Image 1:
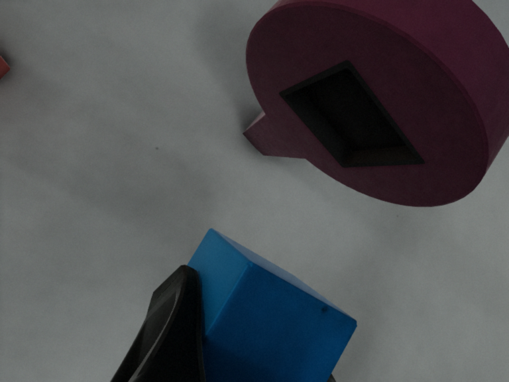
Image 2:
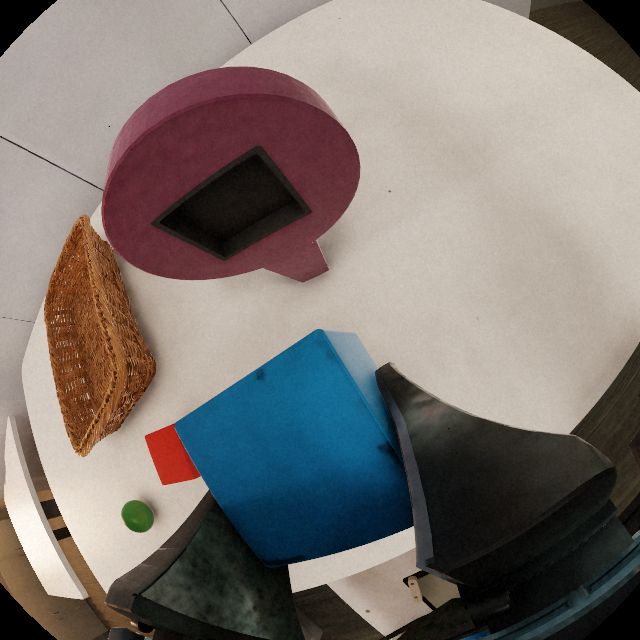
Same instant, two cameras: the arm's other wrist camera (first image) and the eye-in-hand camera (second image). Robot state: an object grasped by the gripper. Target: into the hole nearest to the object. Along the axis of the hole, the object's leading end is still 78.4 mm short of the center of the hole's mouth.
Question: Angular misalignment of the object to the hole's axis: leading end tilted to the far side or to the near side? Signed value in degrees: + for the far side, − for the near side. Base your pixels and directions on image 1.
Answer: -10

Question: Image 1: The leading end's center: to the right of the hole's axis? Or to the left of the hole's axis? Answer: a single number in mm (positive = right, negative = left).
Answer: 15.1

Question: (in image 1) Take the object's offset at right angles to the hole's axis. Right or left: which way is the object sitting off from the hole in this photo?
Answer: right

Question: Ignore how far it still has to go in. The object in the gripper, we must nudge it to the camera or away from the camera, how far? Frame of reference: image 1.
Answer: Away from the camera, 14.6 mm.

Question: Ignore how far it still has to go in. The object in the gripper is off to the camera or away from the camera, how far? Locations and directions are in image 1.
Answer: To the camera, 14.6 mm.

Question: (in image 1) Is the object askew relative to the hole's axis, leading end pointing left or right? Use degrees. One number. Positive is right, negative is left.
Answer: -7

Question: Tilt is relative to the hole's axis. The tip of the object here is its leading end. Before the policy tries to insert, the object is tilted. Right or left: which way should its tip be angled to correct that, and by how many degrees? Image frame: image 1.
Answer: Right, 7 degrees
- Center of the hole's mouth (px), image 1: [344, 124]
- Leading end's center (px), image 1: [277, 270]
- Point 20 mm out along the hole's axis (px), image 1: [321, 154]
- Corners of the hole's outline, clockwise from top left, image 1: [284, 96], [347, 67], [417, 159], [342, 164]
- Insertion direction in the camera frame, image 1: [0.62, -0.75, 0.25]
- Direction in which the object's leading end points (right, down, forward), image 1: [0.52, -0.85, 0.10]
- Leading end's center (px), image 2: [274, 373]
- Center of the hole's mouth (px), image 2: [236, 214]
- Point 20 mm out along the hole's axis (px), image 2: [245, 248]
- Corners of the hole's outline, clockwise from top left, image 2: [158, 222], [256, 152], [305, 212], [225, 257]
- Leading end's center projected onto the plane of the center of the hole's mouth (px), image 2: [223, 187]
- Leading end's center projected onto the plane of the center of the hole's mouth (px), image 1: [382, 129]

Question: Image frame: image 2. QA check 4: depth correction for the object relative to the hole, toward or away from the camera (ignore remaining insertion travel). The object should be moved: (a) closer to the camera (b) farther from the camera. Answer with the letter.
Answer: b
